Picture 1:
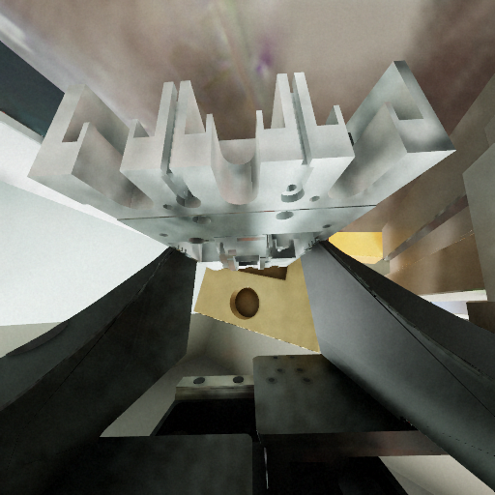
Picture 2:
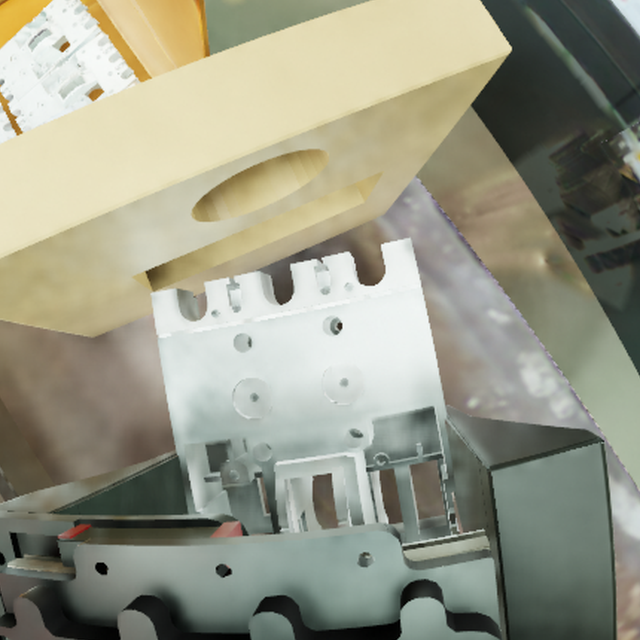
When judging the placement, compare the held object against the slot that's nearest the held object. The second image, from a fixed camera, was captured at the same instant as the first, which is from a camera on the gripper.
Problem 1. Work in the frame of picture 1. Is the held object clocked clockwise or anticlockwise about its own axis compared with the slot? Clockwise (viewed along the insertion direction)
anticlockwise

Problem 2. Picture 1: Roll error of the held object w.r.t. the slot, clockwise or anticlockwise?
anticlockwise

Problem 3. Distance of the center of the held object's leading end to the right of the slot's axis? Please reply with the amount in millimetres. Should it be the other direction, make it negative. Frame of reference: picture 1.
-2

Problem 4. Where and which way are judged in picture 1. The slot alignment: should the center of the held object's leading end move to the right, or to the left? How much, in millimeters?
right, 2 mm

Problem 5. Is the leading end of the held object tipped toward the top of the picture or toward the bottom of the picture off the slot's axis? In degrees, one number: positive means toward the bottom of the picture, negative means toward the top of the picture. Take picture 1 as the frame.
-2.6

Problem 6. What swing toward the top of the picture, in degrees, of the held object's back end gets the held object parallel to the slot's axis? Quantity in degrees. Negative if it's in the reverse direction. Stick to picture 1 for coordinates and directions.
2.6

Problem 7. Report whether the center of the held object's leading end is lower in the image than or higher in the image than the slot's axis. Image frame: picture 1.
higher

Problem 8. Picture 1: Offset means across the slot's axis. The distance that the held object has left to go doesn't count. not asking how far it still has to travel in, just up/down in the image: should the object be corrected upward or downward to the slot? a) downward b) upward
a

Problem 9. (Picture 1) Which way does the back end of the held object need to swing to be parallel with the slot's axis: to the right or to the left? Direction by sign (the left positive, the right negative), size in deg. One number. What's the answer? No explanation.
13.4

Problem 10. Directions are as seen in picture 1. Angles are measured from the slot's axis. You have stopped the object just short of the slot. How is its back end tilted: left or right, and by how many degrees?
Right, 13.4°
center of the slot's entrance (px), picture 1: (253, 259)
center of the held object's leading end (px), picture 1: (248, 253)
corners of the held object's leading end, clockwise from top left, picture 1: (214, 242), (282, 238), (285, 266), (213, 270)
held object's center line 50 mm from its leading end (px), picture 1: (247, 238)
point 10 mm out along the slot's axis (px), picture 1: (251, 257)
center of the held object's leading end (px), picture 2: (286, 273)
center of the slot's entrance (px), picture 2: (260, 235)
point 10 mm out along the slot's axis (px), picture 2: (274, 266)
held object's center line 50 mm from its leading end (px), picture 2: (316, 438)
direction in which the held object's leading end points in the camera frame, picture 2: [-0.17, -0.95, 0.27]
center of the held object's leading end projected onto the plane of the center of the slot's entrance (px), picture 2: (268, 234)
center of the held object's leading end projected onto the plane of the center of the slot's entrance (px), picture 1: (251, 256)

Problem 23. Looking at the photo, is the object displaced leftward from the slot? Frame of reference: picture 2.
No

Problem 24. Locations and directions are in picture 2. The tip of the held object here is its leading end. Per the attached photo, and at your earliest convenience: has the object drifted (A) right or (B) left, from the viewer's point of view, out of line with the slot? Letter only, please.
A
